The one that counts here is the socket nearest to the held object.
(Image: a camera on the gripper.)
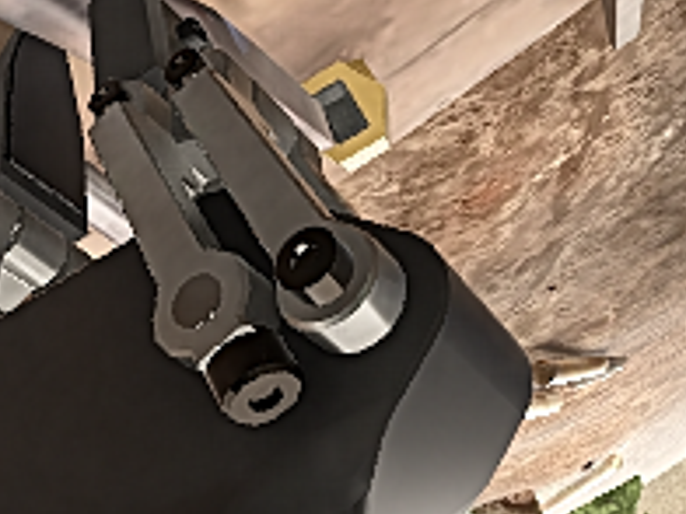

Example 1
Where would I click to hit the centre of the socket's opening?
(339, 111)
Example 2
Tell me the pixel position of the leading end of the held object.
(321, 128)
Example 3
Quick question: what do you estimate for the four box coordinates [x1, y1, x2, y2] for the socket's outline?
[312, 81, 366, 141]
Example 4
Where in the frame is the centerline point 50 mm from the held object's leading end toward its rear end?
(251, 90)
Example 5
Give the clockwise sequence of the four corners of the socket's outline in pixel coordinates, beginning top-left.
(312, 99), (341, 81), (366, 124), (337, 141)
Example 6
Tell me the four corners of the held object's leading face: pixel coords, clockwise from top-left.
(307, 110), (322, 103), (337, 146), (321, 153)
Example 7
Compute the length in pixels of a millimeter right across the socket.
3.0
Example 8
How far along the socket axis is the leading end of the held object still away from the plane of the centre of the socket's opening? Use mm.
Unclear when looking along the axis: probably 0 to 26 mm. A side view would settle it.
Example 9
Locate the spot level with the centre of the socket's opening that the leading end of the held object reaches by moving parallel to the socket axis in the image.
(328, 134)
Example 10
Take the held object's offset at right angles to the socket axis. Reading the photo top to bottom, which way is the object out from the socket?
Toward the bottom
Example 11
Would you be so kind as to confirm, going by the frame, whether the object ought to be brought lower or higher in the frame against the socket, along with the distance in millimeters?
Higher, 7.6 mm
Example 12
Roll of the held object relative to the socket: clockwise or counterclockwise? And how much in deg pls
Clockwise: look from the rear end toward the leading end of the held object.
Clockwise, 9°
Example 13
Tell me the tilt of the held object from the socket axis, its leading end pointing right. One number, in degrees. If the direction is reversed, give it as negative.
15
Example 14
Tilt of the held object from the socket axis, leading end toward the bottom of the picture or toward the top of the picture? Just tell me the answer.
Down
